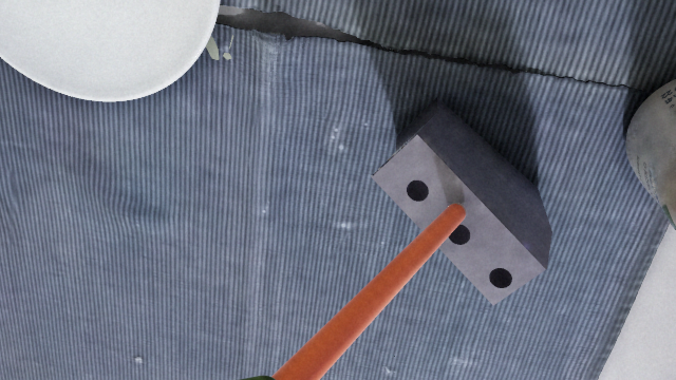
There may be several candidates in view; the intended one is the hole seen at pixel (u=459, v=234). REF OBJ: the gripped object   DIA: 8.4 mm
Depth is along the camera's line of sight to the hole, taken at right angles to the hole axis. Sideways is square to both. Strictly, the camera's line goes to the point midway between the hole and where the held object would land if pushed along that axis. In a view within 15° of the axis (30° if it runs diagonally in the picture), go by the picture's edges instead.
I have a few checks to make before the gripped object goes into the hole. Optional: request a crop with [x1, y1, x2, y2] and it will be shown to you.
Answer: [360, 150, 500, 290]
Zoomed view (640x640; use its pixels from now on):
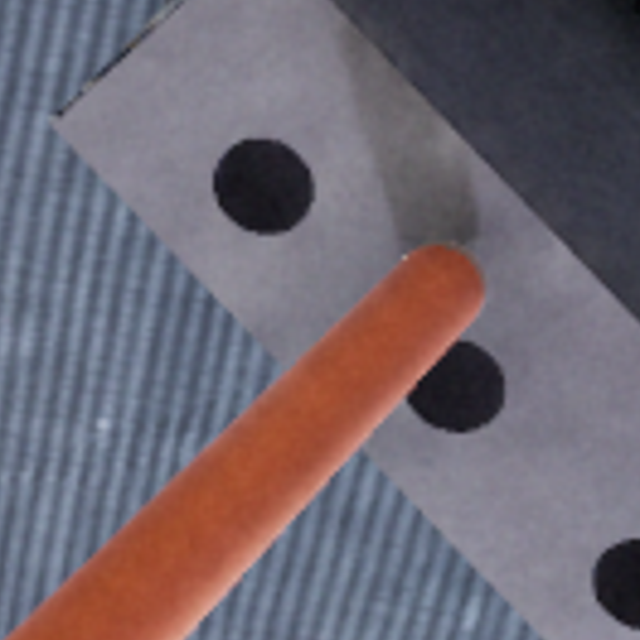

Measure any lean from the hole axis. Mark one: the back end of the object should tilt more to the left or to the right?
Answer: right

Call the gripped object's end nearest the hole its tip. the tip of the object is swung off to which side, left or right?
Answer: right

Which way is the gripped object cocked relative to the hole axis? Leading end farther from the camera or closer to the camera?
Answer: farther

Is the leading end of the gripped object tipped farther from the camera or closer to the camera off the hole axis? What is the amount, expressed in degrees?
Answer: farther, 2°

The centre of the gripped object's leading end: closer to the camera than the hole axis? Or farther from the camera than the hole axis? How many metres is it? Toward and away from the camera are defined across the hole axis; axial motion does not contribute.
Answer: closer, 0.011 m

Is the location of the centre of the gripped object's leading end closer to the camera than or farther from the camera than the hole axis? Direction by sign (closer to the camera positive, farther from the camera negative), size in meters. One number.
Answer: 0.011

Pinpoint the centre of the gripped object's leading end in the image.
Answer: (445, 282)

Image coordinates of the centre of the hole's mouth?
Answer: (453, 385)

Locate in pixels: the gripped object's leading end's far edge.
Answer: (426, 319)

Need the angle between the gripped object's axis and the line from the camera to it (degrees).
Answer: 22°

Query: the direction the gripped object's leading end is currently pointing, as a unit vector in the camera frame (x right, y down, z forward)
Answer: [0.43, -0.25, 0.87]

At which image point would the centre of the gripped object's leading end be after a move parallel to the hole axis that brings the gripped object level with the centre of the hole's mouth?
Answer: (451, 270)
